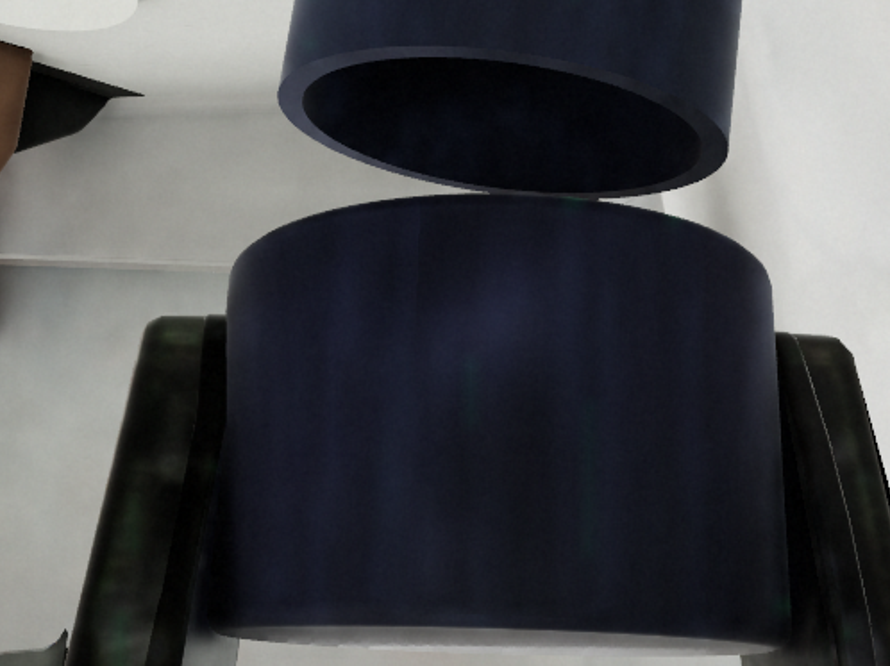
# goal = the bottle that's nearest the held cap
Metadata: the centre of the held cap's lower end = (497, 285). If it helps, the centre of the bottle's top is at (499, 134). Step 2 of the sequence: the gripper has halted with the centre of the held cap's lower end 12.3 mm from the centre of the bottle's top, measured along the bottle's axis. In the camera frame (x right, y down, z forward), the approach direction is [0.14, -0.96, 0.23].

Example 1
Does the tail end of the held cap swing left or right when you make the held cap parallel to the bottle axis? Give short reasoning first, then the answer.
Leading end at (497, 285)
20 mm back along its center line: (493, 540)
If it were straight, that would be at (463, 539)
The difference has a component of 29.3 px right
At about 13.23 px/mm, that's 29.3 / 13.23 = 2.2 mm
Its tail end leans asin(2.2 / 20) = 6° that way, so its leading end points left
So: Left

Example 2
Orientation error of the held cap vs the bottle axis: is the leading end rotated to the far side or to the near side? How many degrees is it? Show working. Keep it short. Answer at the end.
If it were straight, the held cap would be seen about 79° from end-on
It's seen about 72° from end-on
Its tail end leans 79 - 72 = 7° to the near side, so its leading end points to the far side
So: Far side, 7°

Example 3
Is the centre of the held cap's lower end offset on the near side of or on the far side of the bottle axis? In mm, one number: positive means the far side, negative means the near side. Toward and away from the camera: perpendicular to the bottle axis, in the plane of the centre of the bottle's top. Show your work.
Leading end at (497, 285), bottle at (499, 134)
Gap along the axis ≈ 12.3 mm
Pushed straight on, it lands at (516, 140)
Its miss has a component of 3.8 px to the far side
Scale that way ≈ 3.78 px/mm
Offset = 3.8 / 3.78 = 1.0 mm
So: 1.0
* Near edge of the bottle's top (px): (509, 50)
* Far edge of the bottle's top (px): (493, 194)
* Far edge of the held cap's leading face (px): (489, 352)
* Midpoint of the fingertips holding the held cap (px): (492, 371)
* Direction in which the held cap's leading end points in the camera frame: [0.03, -0.94, 0.33]
